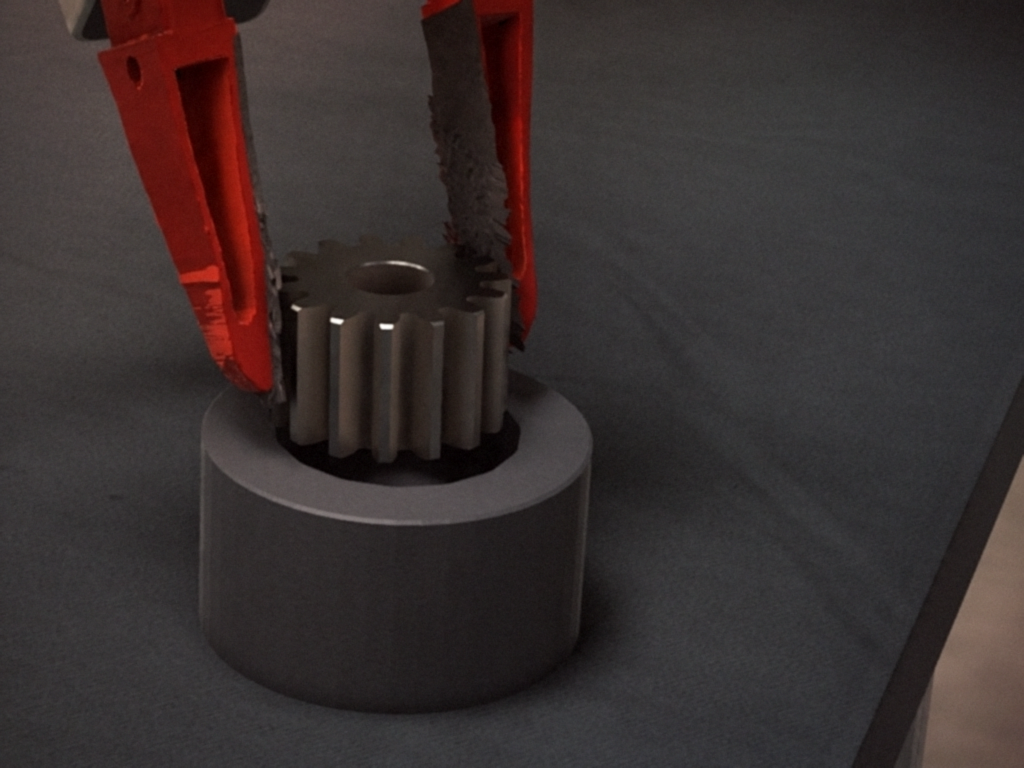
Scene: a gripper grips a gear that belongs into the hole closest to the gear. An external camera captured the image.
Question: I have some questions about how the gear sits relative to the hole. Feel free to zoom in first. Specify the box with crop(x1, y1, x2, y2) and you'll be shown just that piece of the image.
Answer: crop(140, 250, 570, 680)
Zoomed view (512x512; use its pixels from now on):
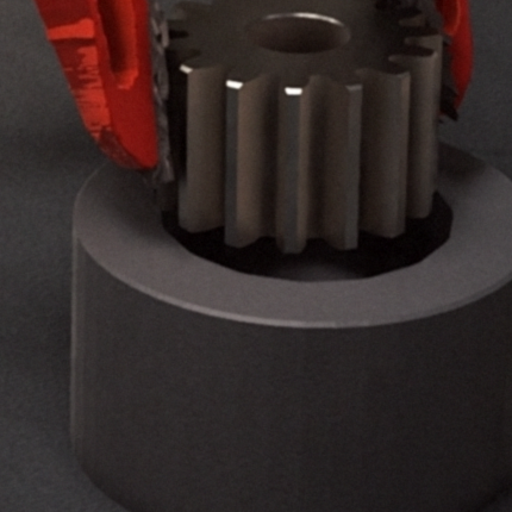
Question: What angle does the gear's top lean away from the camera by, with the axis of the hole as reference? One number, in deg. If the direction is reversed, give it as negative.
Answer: 1
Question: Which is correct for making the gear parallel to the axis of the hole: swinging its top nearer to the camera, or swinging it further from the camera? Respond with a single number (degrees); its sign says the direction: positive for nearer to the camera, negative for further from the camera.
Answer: 1
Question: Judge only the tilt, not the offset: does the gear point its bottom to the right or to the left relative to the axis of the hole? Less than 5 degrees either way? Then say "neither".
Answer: neither
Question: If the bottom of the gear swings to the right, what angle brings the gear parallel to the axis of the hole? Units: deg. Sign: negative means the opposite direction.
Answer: -1
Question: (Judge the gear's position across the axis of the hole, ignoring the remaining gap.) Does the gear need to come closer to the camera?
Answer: Yes.
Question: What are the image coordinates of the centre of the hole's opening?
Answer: (306, 213)
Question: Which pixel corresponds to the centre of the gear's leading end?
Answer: (293, 192)
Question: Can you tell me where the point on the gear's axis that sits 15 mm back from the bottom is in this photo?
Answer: (295, 99)
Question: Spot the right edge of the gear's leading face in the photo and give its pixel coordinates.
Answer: (436, 196)
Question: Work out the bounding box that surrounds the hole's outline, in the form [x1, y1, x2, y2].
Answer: [160, 151, 453, 281]
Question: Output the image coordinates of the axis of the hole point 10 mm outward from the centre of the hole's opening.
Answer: (309, 152)
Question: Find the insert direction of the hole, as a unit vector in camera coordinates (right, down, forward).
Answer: [-0.06, 0.90, 0.43]
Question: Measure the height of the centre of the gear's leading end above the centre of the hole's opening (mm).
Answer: 2.0
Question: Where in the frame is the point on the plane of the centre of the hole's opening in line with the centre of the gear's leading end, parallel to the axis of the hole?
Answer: (293, 205)
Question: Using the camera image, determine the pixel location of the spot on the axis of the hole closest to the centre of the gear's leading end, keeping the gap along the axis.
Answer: (307, 201)
